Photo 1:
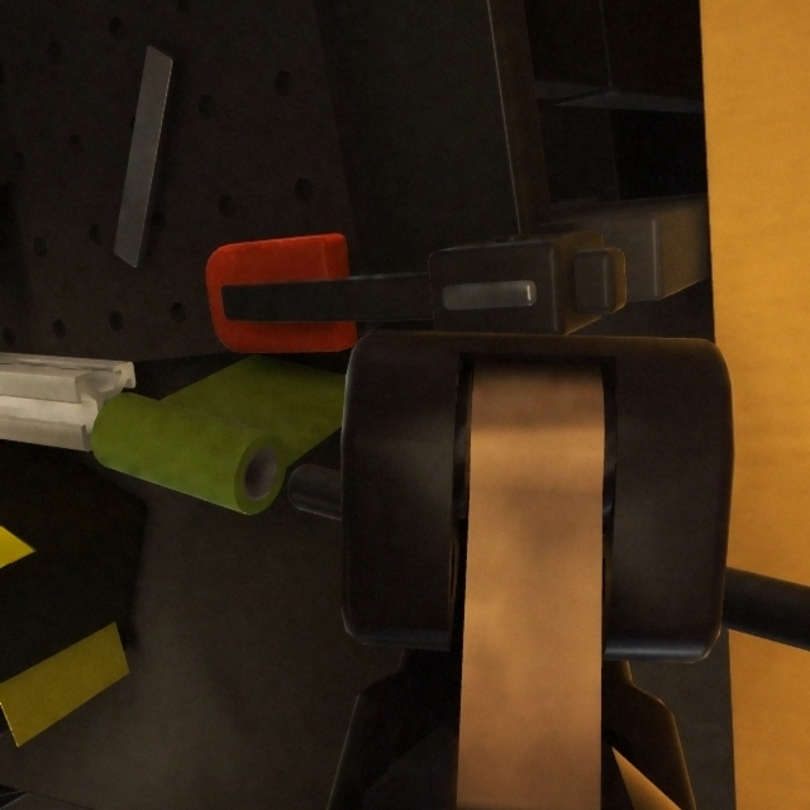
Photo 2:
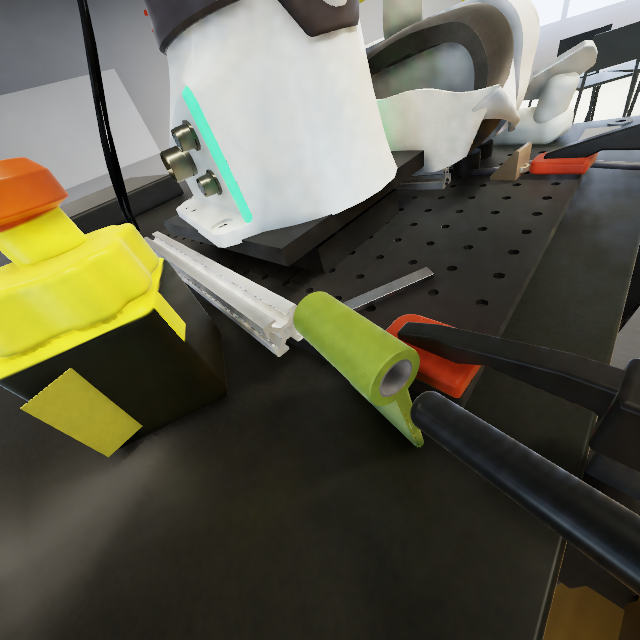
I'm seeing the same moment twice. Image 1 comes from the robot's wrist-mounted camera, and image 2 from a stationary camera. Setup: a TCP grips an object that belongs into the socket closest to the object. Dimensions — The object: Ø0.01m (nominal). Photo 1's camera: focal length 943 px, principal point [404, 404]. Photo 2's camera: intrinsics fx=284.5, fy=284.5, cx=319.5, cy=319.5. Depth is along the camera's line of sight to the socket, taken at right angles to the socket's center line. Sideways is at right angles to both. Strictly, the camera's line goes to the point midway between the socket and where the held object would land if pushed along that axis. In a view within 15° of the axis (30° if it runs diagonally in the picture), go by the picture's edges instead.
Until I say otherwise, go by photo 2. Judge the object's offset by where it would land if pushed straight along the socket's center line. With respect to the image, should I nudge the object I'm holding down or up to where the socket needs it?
up
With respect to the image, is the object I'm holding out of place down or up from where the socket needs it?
down
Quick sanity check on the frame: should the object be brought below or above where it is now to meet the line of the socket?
Above
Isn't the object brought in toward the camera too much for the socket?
No
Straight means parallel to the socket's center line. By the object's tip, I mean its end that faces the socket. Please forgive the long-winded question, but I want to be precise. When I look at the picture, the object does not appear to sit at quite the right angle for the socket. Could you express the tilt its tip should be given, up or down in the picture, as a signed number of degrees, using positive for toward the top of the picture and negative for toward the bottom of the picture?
+5°
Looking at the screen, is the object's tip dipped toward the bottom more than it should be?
Yes
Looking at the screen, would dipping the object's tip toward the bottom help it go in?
No
